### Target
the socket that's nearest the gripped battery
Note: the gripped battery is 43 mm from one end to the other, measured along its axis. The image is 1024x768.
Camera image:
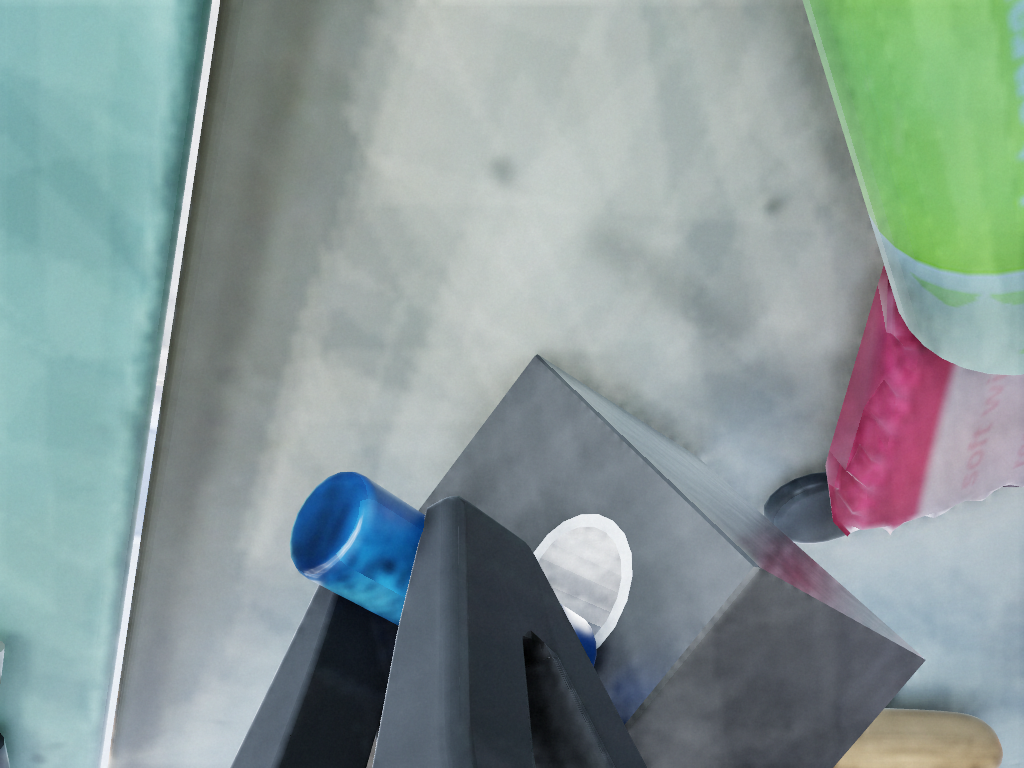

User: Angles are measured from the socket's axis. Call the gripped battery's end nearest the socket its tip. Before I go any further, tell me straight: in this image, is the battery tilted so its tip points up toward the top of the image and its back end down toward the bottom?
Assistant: No
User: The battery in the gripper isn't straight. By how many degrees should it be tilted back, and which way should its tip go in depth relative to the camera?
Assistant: 7.1°, tip toward the camera
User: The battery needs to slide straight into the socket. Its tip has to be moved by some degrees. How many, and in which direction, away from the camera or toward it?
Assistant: 7.1 degrees, toward the camera.
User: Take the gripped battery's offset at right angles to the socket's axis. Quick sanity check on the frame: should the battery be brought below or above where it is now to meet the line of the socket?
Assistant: Above
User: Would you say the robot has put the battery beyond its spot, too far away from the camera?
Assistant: No
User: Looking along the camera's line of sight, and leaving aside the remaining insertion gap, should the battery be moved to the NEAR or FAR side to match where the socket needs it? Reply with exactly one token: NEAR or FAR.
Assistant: FAR
